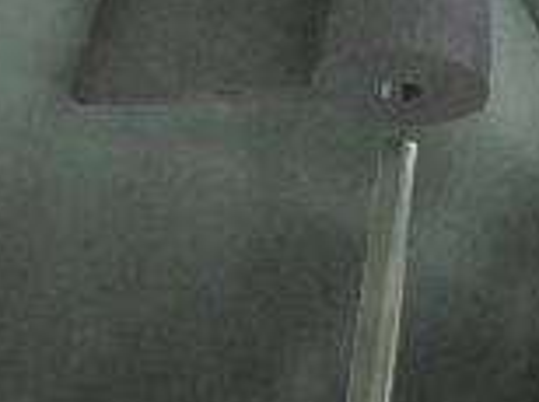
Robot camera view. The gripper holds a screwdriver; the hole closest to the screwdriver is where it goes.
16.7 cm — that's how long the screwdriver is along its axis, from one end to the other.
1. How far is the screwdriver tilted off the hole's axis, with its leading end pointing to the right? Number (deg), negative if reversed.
+1
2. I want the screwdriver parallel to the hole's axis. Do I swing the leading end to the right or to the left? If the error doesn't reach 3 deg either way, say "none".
none
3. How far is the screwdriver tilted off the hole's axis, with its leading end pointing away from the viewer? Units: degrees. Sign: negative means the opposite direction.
0
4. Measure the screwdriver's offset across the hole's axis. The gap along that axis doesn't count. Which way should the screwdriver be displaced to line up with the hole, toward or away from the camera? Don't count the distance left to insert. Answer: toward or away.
away
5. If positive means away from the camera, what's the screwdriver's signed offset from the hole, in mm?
-1.8 mm
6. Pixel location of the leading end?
(402, 140)
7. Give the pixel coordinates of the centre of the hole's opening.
(399, 91)
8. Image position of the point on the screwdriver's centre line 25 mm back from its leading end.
(375, 358)
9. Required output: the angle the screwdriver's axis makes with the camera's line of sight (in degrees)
70 deg
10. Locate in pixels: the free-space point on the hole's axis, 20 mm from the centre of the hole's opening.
(383, 253)
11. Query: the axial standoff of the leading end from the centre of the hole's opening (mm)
7.0 mm
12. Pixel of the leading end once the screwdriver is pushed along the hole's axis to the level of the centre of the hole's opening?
(407, 86)
